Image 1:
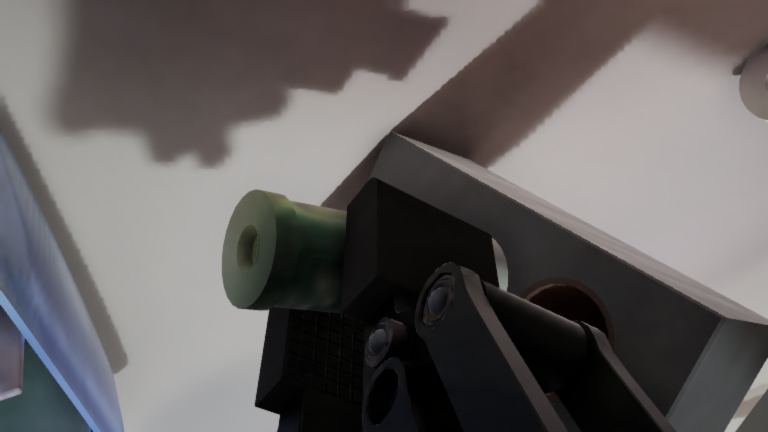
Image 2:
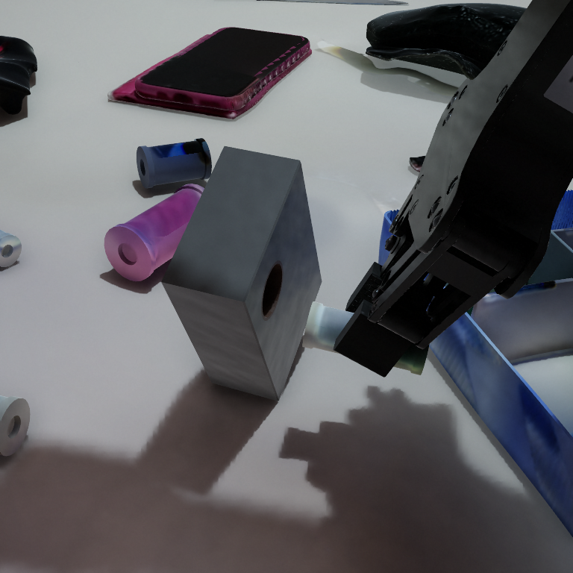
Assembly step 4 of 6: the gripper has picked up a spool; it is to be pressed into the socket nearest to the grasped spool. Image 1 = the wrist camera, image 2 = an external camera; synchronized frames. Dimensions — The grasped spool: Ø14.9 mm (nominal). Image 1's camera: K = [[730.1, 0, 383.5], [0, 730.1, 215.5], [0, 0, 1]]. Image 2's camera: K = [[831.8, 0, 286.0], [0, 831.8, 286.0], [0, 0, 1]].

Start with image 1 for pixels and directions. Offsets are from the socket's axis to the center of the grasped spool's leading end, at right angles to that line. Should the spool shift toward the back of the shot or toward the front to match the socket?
Toward the front
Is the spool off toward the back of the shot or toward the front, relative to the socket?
Toward the back
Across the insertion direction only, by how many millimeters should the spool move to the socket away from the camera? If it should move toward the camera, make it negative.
-8.6 mm
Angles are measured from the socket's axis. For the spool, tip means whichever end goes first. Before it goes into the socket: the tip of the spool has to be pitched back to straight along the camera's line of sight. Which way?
Away from the lens
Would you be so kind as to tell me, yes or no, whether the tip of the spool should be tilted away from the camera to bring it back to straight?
Yes
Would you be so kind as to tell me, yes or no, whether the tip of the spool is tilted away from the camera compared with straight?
No
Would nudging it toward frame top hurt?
Yes
